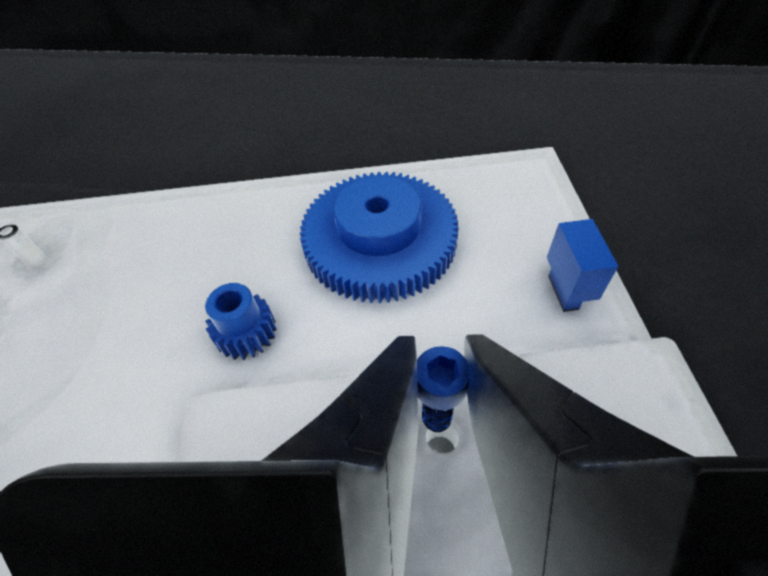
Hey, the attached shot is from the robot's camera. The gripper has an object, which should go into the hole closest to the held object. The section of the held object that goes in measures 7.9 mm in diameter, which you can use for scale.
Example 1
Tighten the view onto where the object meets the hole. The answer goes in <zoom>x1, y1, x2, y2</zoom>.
<zoom>370, 350, 510, 490</zoom>
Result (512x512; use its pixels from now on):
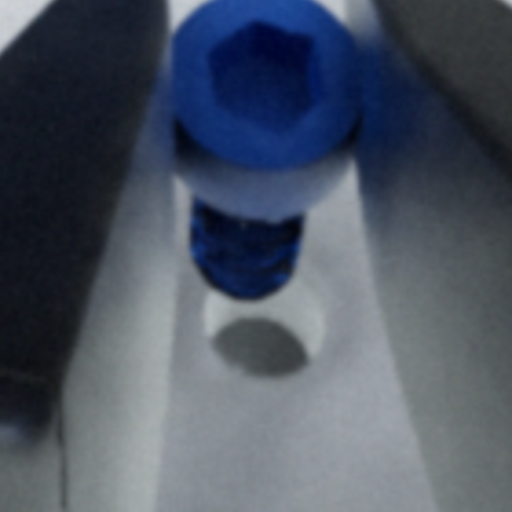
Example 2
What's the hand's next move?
Shift the object 2.2 mm right and 2.0 mm towards the camera. Then guide it straight in.
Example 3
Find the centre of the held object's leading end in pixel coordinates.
(244, 247)
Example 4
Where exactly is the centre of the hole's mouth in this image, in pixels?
(265, 316)
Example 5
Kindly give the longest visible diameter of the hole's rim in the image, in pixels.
122 px
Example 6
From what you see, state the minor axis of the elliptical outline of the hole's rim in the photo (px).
114 px
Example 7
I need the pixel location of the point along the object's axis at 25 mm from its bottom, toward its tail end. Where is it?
(262, 94)
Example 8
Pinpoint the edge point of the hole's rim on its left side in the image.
(205, 306)
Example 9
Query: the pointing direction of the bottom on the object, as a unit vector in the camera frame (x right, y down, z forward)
[0.05, 0.60, 0.80]
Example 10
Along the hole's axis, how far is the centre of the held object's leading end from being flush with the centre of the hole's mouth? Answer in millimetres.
8.1 mm
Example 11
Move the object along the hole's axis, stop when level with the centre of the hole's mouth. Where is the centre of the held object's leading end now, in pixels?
(239, 286)
